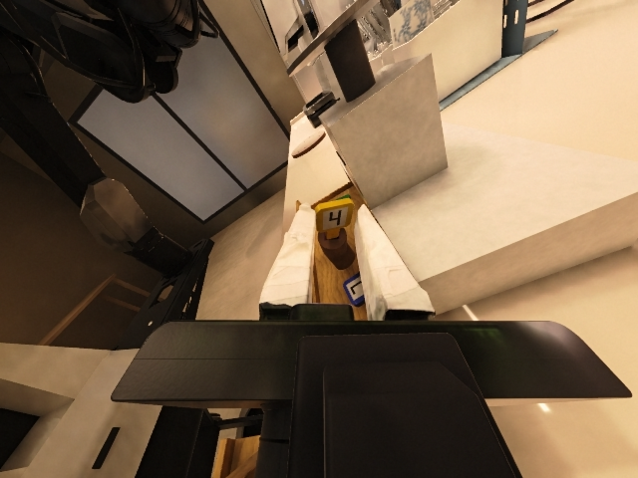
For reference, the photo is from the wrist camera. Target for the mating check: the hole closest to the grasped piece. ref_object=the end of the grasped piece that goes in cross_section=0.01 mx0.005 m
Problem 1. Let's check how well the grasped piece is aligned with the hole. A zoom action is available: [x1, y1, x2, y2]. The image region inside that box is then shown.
[270, 190, 370, 290]
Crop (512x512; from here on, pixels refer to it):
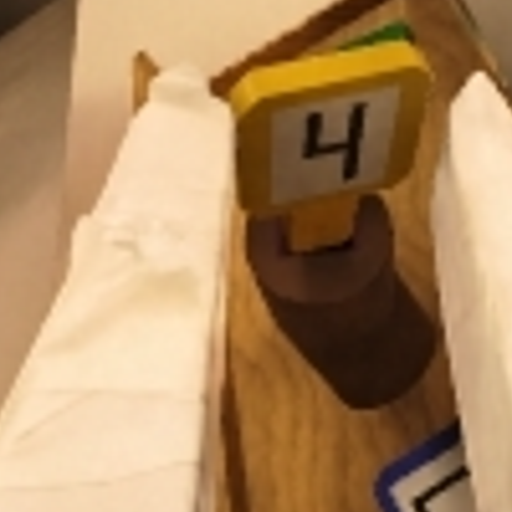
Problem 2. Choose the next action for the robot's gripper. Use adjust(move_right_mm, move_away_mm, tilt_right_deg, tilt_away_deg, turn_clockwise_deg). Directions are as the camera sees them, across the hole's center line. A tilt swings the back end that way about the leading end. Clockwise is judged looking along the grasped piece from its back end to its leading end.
adjust(0.4, 2.2, -10, -9, 14)
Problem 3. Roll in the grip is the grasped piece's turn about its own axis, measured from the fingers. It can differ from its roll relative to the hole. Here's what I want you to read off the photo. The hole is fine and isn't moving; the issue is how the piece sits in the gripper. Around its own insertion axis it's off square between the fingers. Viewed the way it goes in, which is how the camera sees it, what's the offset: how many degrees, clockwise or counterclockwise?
16 degrees counterclockwise
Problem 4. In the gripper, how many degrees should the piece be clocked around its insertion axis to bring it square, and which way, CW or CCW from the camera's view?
16° CW
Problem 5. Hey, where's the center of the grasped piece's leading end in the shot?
[316, 241]
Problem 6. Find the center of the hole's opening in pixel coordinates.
[317, 233]
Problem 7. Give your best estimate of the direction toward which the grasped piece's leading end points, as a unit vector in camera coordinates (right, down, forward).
[0.00, 0.55, 0.84]
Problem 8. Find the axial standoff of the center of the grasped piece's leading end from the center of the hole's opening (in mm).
2 mm
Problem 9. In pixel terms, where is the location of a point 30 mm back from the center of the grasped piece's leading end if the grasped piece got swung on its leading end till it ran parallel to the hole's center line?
[295, 151]
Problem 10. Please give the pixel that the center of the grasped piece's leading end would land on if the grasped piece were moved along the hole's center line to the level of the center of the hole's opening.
[317, 246]
